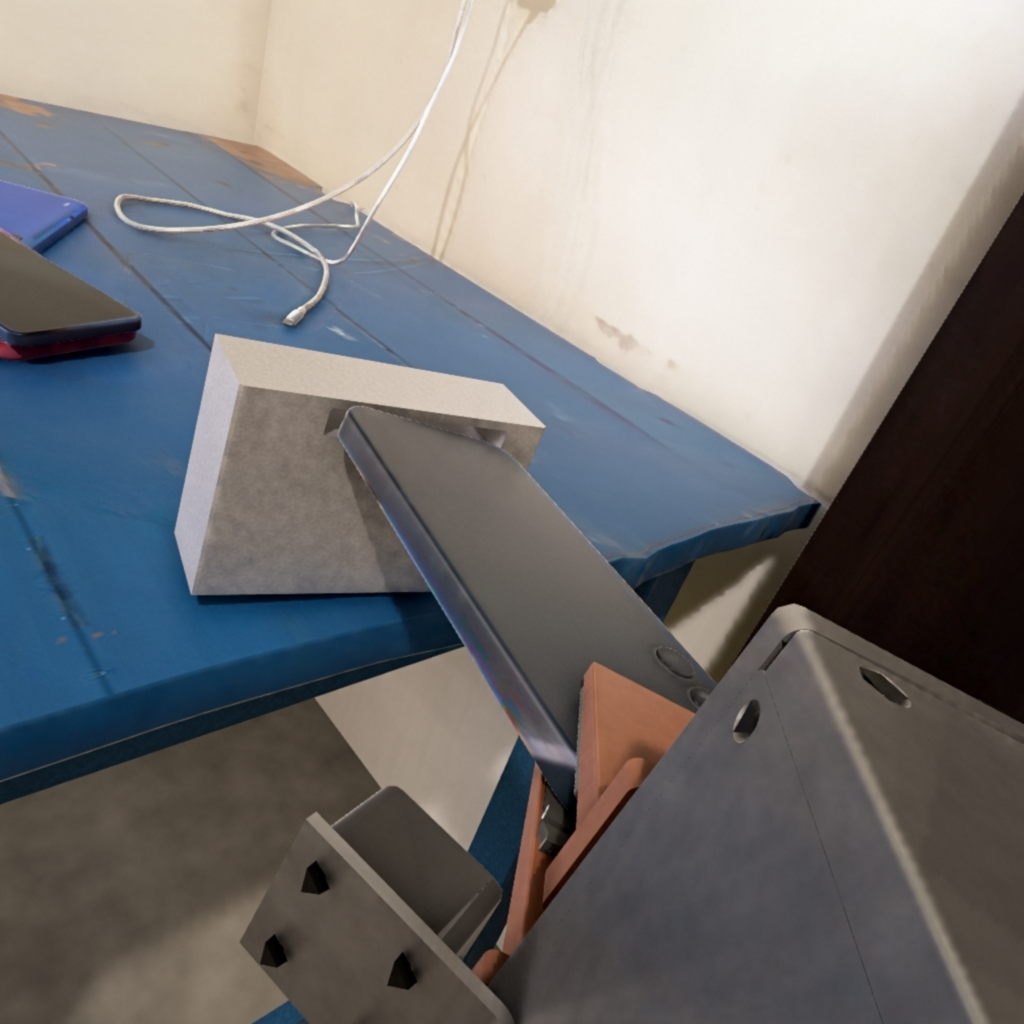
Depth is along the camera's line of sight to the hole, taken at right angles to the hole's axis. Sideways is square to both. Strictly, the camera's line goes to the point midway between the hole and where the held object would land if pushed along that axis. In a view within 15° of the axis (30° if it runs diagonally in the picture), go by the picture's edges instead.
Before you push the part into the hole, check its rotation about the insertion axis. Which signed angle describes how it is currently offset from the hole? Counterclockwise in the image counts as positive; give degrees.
-8°
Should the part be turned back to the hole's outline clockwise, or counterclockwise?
counterclockwise
